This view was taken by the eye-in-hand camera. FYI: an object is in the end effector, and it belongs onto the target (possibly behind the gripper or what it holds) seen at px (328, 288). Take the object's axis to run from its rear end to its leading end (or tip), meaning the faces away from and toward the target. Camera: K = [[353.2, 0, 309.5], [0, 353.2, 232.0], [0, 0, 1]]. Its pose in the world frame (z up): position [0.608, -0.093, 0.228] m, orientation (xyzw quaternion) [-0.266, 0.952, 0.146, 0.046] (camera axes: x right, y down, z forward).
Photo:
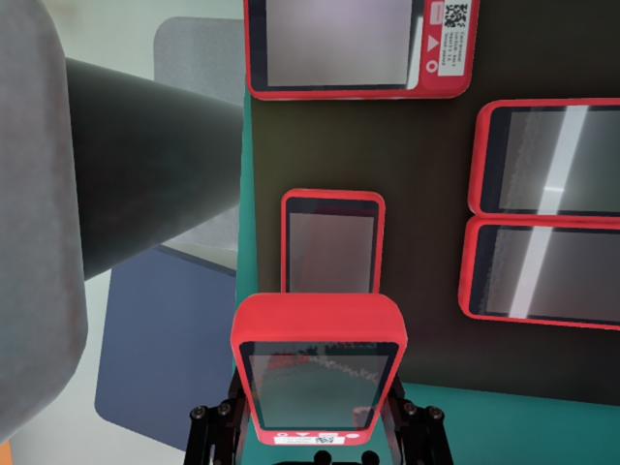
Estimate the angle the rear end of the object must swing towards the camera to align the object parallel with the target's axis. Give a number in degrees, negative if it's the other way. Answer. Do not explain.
27
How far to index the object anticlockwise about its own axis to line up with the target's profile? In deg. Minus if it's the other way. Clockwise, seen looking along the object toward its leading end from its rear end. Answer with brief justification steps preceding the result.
Across its leading end, its midline runs from [257, 360] to [372, 361]
Matched to the target, that would run from [258, 361] to [372, 360]
So it's rolled about 2° clockwise
Answer: 2
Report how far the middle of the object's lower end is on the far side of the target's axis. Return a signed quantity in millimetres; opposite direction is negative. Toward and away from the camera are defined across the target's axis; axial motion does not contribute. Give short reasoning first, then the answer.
Leading end at [315, 360], target at [328, 288]
Gap along the axis ≈ 54.3 mm
Pushed straight on, it lands at [328, 310]
Its miss has a component of 21.0 px further from the camera
Scale that way ≈ 1.43 px/mm
Offset = 21.0 / 1.43 = 14.7 mm
Answer: 14.7
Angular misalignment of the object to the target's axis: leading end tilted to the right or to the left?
left
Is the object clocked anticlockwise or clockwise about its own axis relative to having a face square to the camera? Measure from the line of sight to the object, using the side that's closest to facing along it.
clockwise
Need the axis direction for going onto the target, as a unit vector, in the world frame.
[0.00, 0.00, -1.00]
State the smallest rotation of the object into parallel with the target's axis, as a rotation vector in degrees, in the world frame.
[21, 22, 0]
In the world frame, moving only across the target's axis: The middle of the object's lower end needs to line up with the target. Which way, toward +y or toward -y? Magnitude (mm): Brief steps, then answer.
Move to the right ≈ -3.2 mm, along [-0.96, -0.29, 0.00]
Move further from the camera ≈ -14.7 mm, along [-0.29, 0.96, 0.00]
y: -3.2 × -0.29 + -14.7 × 0.96 = -13.2 mm
Answer: 13.2 mm -y
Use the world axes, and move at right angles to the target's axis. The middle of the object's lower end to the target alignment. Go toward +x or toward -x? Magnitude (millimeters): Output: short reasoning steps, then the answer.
Move to the right ≈ -3.2 mm, along [-0.96, -0.29, 0.00]
Move further from the camera ≈ -14.7 mm, along [-0.29, 0.96, 0.00]
x: -3.2 × -0.96 + -14.7 × -0.29 = 7.3 mm
Answer: 7.3 mm +x
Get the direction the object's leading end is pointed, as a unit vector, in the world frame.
[0.37, -0.35, -0.86]
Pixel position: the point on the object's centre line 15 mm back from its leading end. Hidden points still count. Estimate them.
[315, 391]
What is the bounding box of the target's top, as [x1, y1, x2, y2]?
[280, 191, 385, 376]
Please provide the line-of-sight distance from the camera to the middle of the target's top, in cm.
22.5 cm
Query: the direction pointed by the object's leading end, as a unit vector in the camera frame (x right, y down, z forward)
[0.00, -0.69, 0.72]
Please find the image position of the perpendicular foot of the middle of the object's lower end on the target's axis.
[315, 333]
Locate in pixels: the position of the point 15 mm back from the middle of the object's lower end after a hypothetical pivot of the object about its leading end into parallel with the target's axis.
[310, 380]
